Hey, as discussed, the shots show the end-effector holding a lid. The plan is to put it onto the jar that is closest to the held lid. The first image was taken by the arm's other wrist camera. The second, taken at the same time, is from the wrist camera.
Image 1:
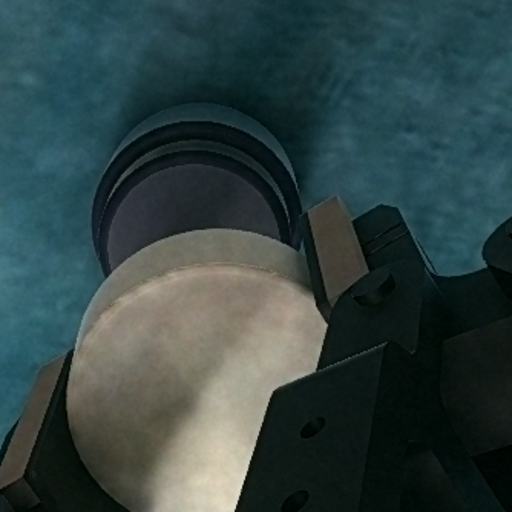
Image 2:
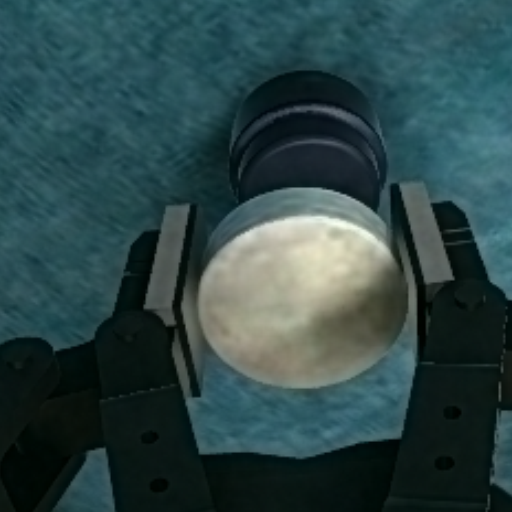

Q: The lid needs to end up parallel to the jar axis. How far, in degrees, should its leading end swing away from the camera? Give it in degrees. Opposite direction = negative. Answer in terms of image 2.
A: -5
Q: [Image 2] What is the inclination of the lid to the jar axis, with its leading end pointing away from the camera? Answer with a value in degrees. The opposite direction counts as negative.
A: 5
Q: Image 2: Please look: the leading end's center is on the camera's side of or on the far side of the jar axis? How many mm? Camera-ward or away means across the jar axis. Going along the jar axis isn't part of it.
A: Camera's side, 5.6 mm
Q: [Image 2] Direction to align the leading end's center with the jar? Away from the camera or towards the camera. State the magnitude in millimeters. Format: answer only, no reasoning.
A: Away, 5.6 mm
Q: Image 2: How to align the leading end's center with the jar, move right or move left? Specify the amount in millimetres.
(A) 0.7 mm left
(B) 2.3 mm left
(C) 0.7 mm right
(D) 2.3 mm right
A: D
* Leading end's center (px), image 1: (216, 357)
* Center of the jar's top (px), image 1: (194, 248)
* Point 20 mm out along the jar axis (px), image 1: (189, 290)
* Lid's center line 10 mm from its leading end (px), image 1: (218, 395)
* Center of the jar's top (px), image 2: (309, 200)
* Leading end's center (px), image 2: (301, 274)
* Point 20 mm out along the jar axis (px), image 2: (311, 249)
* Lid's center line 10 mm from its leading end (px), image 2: (302, 302)
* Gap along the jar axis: 35.8 mm
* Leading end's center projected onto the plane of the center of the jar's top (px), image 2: (298, 180)
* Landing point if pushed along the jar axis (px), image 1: (220, 269)
